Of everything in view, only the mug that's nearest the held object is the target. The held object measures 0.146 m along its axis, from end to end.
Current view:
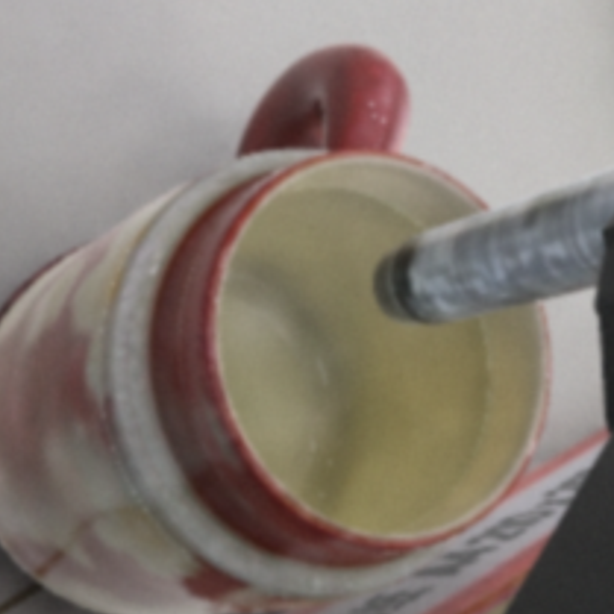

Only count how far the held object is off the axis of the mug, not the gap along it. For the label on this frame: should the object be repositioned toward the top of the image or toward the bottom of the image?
Bottom
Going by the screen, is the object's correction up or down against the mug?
The correction is down on the screen.
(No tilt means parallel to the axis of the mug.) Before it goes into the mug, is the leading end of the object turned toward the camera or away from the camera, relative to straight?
away
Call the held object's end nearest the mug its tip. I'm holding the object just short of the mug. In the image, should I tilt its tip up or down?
Down
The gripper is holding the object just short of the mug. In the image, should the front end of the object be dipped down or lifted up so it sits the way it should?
down
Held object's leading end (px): [405, 286]
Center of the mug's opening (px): [403, 338]
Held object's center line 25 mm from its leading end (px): [480, 264]
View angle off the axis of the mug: 37°
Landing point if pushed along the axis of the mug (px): [392, 292]
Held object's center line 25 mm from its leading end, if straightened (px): [488, 252]
